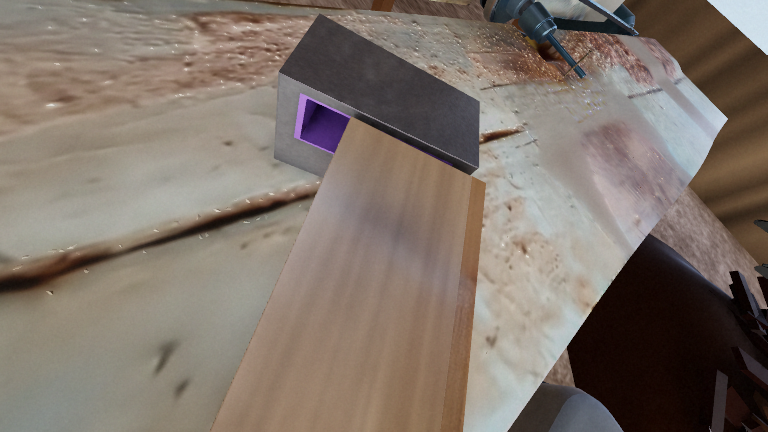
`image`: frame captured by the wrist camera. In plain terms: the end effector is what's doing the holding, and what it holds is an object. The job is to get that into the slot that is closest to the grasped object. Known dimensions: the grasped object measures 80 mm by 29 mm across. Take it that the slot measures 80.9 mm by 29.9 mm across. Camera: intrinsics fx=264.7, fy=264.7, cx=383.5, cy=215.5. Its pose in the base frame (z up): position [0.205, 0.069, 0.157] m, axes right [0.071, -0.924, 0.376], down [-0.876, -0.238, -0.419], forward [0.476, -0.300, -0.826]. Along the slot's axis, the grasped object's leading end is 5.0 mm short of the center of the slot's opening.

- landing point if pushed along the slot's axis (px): [411, 159]
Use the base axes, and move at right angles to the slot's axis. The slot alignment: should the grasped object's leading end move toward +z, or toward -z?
-z
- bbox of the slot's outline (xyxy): [299, 98, 446, 190]
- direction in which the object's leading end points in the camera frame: [0.25, -0.85, 0.46]
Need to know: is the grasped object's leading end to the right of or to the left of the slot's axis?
right
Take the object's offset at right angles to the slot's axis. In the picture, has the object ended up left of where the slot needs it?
No
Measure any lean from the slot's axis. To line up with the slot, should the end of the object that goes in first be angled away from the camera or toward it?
away
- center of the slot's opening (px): [372, 150]
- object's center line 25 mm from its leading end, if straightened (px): [403, 202]
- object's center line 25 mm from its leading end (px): [400, 202]
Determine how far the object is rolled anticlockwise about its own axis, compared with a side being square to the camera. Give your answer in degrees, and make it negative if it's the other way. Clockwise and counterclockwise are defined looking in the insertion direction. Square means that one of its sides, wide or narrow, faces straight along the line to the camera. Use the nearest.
-17
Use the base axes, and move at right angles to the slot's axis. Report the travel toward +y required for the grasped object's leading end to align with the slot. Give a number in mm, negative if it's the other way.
22.2
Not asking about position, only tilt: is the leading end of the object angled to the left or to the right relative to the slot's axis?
right
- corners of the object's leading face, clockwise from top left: [351, 115], [486, 183], [454, 203], [338, 149]
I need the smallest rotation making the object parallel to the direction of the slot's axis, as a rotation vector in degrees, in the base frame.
[1, 4, 2]
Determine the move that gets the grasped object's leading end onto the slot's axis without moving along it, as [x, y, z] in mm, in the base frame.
[2.9, 22.2, -6.6]
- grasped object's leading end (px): [410, 166]
